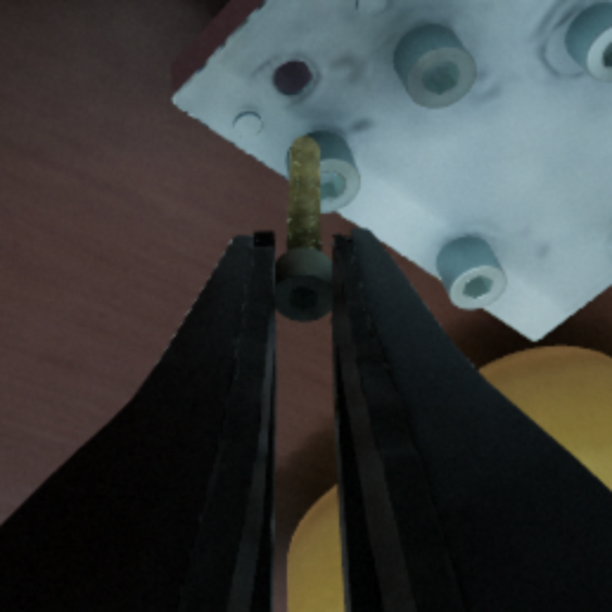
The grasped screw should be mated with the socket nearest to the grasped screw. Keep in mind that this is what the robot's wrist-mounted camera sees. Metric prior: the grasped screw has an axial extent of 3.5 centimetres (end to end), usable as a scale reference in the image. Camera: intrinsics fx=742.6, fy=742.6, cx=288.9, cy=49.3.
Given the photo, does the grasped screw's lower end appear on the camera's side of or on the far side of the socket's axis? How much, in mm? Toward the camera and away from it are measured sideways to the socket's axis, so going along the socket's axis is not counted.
6.9 mm to the far side

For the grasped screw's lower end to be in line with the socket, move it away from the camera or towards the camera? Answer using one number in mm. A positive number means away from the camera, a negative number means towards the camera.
-6.9

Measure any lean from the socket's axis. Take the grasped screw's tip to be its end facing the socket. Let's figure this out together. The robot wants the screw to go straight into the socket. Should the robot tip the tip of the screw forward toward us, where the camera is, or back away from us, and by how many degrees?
Forward toward us, 5.4 degrees.

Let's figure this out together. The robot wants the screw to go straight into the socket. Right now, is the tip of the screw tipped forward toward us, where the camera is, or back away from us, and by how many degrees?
Back away from us, 5.4 degrees.

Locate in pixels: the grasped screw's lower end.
(305, 144)

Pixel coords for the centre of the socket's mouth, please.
(292, 77)

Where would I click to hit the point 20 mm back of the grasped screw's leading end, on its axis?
(304, 221)

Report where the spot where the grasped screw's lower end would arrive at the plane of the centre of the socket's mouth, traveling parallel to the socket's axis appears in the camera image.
(295, 110)

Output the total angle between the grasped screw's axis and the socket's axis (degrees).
10.6
